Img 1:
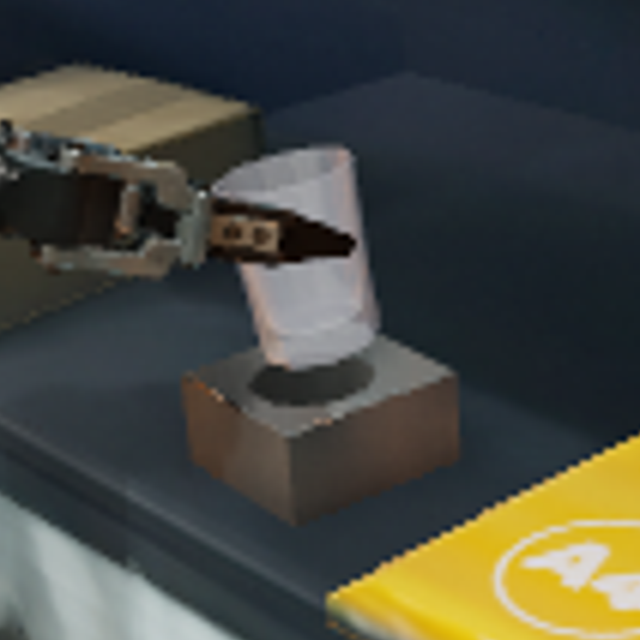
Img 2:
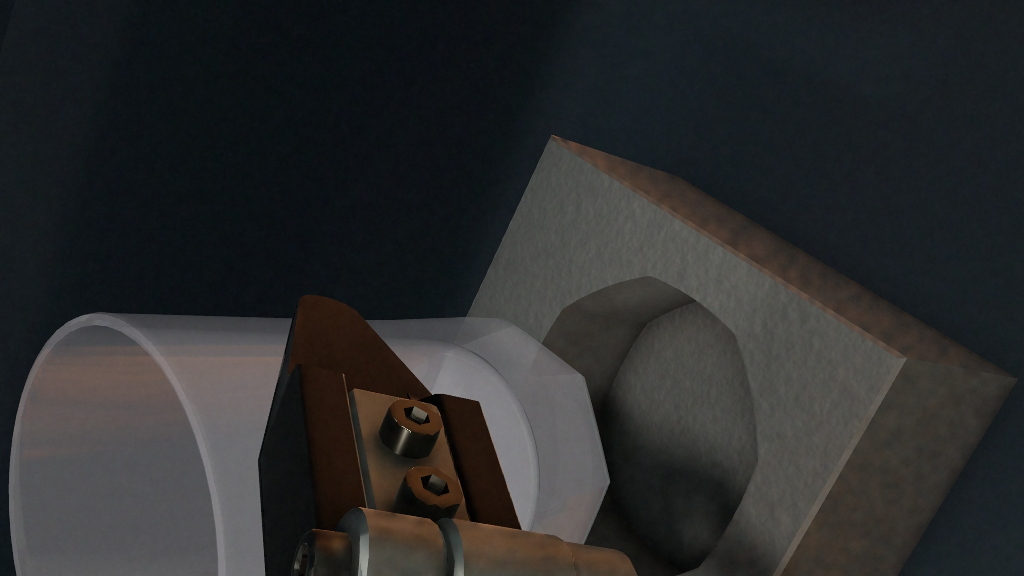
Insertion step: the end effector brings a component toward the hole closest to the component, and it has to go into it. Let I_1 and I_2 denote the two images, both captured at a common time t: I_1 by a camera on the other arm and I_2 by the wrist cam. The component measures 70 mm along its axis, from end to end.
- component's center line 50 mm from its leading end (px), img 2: (246, 504)
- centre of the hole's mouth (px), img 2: (625, 429)
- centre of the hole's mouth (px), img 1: (312, 378)
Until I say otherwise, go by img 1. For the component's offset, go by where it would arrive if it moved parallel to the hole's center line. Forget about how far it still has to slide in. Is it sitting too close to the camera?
No
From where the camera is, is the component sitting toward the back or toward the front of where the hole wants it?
back
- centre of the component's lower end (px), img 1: (324, 347)
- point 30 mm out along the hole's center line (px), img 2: (483, 419)
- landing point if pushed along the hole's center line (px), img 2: (525, 453)
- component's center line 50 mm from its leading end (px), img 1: (294, 222)
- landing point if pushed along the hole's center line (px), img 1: (324, 354)
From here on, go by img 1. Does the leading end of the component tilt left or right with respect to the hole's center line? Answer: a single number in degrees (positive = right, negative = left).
+9
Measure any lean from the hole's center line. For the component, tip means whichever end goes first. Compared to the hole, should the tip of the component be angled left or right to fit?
Left.
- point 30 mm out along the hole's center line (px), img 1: (306, 302)
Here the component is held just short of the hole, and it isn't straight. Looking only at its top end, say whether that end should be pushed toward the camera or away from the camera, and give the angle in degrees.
Toward the camera, 3°
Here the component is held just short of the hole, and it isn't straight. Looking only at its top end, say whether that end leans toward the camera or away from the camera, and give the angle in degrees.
Away from the camera, 3°
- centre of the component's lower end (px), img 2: (512, 453)
